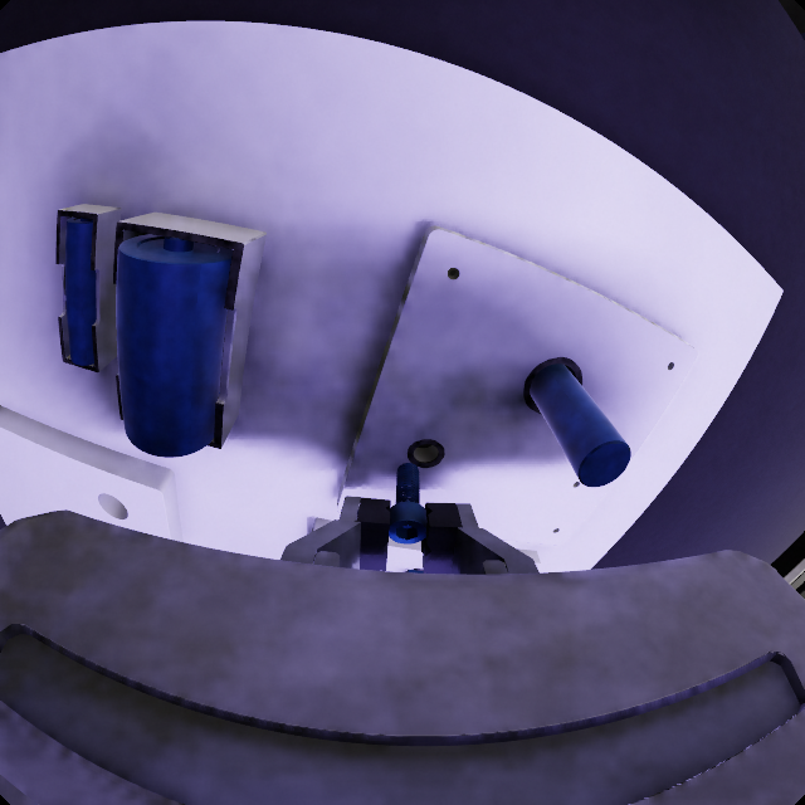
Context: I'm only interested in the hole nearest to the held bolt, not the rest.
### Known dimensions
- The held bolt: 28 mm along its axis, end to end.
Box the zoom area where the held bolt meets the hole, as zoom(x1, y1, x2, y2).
zoom(310, 410, 460, 560)
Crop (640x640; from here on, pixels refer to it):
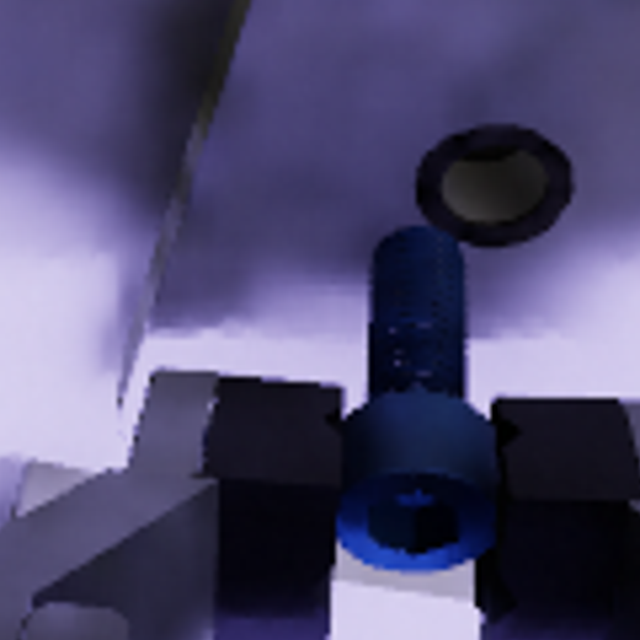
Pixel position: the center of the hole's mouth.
[494, 188]
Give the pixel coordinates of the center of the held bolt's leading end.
[418, 261]
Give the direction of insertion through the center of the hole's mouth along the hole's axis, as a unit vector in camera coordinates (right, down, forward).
[-0.04, -0.53, 0.85]
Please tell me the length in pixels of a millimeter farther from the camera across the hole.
9.3
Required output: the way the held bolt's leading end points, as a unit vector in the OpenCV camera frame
[0.02, -0.55, 0.84]
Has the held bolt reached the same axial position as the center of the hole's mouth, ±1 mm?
Yes
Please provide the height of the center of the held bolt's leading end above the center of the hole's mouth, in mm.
0.6 mm
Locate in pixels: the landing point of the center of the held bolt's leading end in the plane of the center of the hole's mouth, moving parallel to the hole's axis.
[418, 256]
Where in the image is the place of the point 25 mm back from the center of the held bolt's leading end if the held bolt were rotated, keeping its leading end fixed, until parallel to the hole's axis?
[437, 490]
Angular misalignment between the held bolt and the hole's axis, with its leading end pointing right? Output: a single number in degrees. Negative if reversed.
4
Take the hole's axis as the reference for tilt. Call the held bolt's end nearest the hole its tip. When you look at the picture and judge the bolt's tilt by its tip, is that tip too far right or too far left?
The tip is too far right.
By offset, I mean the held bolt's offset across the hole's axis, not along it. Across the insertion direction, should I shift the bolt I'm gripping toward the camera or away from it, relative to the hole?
I should shift it toward the camera.
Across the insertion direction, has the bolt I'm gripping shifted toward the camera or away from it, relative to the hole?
It has shifted away from the camera.
